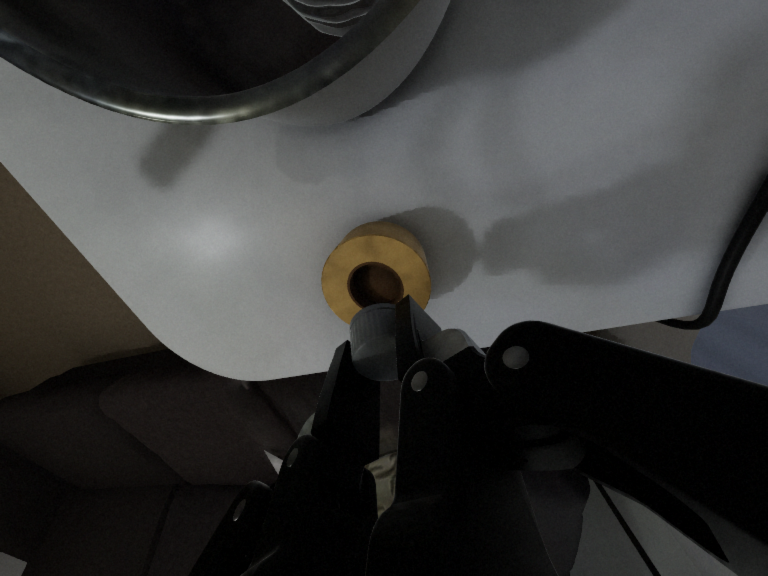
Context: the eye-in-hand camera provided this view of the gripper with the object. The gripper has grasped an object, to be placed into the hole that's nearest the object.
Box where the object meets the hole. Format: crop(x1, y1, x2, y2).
crop(300, 240, 440, 380)
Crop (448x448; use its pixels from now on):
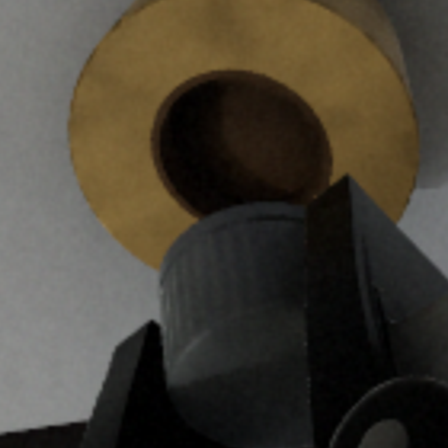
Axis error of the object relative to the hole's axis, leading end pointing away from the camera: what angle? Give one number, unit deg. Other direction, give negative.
-9
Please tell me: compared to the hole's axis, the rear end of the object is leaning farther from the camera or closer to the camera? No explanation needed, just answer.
farther
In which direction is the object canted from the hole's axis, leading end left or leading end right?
left
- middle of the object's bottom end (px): (263, 281)
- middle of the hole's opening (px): (241, 157)
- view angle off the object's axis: 49°
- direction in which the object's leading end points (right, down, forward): [-0.16, -0.61, 0.78]
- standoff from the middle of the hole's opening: 35 mm
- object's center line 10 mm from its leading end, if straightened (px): (256, 331)
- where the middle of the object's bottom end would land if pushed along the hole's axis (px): (280, 159)
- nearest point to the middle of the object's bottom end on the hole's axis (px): (212, 278)
